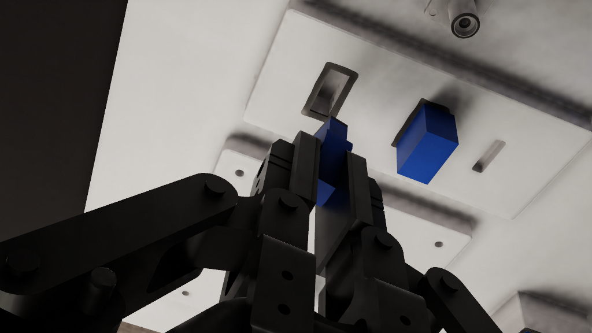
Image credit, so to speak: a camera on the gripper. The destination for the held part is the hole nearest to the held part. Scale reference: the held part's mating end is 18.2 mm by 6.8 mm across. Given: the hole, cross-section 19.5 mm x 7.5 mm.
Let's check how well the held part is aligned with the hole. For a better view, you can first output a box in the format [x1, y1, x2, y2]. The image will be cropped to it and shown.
[220, 10, 390, 180]
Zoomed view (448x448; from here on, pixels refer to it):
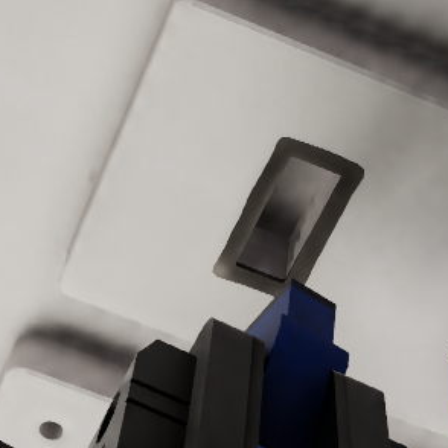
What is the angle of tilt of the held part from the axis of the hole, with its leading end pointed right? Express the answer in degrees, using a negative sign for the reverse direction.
+1
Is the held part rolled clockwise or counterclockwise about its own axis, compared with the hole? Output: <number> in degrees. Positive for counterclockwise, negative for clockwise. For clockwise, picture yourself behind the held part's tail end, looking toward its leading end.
-11
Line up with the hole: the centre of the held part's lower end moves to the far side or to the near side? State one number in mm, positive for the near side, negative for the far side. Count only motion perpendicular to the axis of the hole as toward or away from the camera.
+5
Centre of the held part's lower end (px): (273, 336)
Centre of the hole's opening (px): (287, 222)
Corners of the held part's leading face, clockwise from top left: (292, 277), (337, 304), (255, 392), (212, 367)
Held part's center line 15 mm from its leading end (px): (262, 415)
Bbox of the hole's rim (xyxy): [233, 154, 343, 284]
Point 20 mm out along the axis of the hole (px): (276, 313)
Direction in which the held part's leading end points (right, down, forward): [0.12, -0.66, 0.74]
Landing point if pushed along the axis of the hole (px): (282, 252)
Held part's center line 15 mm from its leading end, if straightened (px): (264, 415)
